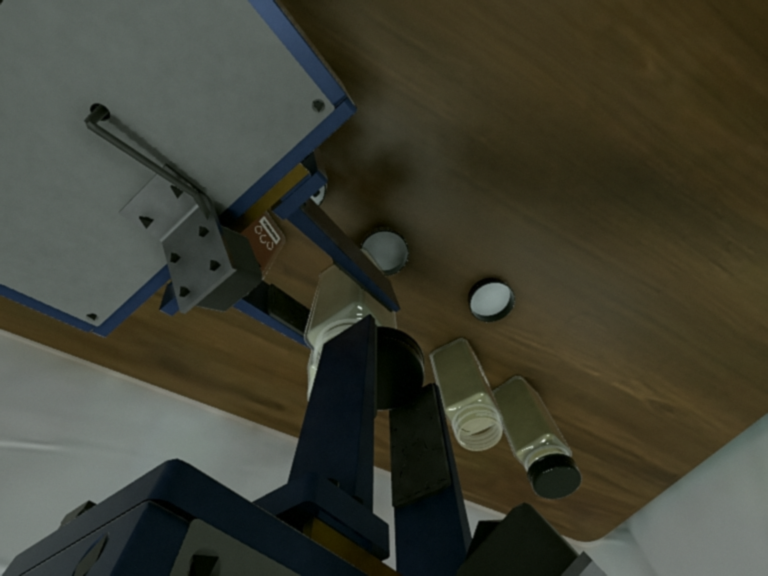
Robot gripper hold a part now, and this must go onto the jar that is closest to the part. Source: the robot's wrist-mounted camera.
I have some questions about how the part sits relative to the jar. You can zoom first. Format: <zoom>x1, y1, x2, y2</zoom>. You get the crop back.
<zoom>300, 260, 510, 470</zoom>
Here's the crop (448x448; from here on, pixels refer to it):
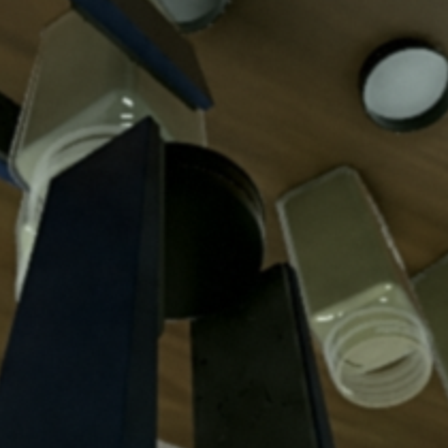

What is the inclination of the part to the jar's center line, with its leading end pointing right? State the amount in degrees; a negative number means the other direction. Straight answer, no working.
2.7

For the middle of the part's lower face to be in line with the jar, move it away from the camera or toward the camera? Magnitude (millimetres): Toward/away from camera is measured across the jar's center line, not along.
7 mm away

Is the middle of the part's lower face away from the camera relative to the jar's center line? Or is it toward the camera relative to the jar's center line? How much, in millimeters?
7 mm toward

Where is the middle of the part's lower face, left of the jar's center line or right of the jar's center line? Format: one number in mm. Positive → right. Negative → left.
14

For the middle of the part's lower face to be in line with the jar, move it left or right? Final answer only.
left

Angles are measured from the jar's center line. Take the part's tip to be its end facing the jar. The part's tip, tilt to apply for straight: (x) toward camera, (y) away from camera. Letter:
y

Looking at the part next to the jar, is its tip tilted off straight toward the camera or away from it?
Its tip is tilted off toward the camera.
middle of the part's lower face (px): (171, 215)
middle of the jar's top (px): (107, 226)
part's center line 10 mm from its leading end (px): (169, 247)
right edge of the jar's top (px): (185, 226)
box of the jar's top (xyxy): [28, 159, 184, 286]
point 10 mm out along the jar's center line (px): (105, 254)
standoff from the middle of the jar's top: 5 mm
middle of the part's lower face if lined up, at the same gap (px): (106, 239)
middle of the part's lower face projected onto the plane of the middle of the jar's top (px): (170, 202)
